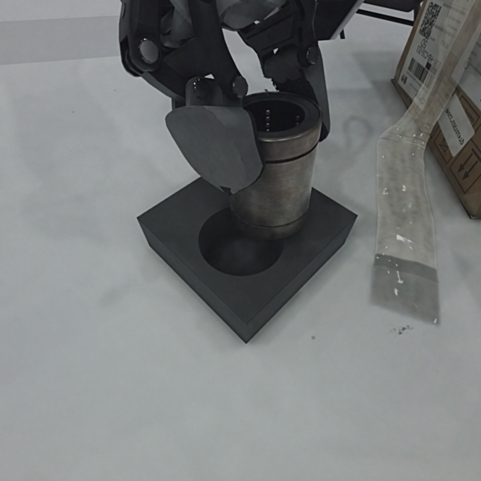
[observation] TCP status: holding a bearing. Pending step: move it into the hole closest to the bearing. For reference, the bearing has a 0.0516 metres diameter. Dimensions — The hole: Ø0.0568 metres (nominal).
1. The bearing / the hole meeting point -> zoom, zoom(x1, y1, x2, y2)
zoom(150, 100, 390, 340)
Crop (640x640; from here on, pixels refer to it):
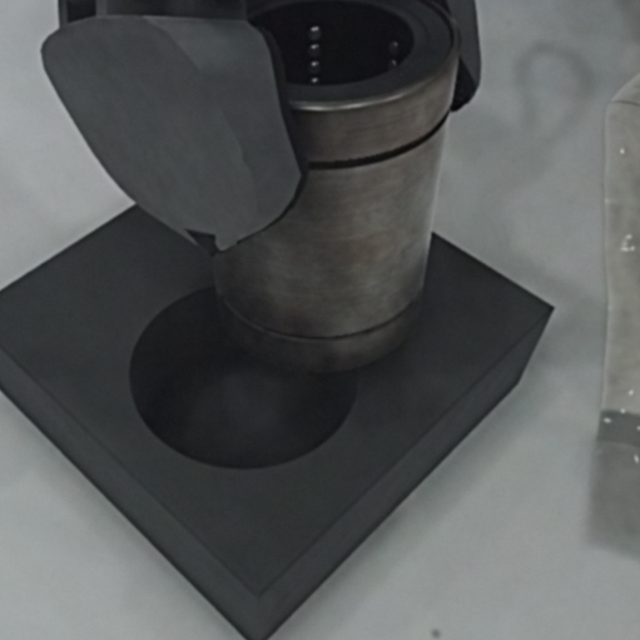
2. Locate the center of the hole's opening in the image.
(244, 367)
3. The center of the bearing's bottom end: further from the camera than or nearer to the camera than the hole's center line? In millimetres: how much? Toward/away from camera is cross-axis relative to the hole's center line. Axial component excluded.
20.9 mm further
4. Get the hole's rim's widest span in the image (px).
230
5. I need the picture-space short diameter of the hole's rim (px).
186
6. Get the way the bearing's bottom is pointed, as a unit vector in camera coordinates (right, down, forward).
[0.06, 0.65, 0.76]
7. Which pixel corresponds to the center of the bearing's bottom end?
(317, 298)
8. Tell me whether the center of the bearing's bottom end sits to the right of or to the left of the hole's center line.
right
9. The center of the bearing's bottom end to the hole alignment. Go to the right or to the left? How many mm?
17.6 mm left
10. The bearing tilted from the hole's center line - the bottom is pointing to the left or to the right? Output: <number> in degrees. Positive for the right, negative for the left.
3.2
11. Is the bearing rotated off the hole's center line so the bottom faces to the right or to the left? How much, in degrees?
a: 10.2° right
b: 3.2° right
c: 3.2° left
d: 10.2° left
b
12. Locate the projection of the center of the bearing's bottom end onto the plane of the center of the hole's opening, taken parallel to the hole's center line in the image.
(316, 306)
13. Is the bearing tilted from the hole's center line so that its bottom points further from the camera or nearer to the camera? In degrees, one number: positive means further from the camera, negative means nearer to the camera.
-4.9
